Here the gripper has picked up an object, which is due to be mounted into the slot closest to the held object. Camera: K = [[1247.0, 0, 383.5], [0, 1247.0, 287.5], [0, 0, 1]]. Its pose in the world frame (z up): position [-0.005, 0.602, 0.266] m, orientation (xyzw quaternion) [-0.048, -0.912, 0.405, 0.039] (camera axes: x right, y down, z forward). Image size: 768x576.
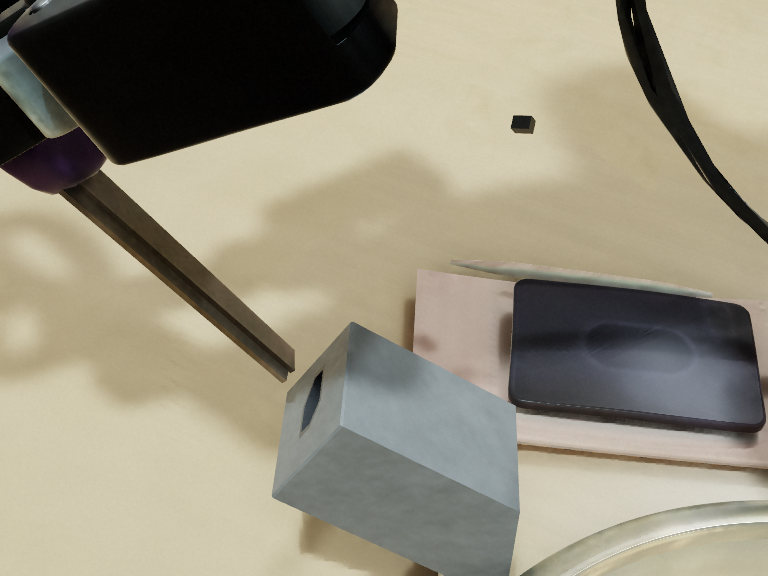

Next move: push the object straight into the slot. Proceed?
No. Swing the object's rear end 13° down in the image and 11° away from the camera, pivoting on its leading end. Shift the object 4 mm down in the image and 5 mm toward the camera. Then push it straight in.
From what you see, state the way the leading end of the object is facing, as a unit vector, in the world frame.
[-0.65, 0.14, -0.75]
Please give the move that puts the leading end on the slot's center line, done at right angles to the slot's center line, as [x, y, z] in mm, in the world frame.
[1.0, 6.6, 0.3]
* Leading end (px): (291, 368)
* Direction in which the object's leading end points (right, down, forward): [0.63, 0.62, 0.47]
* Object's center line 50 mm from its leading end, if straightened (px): (96, 272)
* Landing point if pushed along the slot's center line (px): (314, 380)
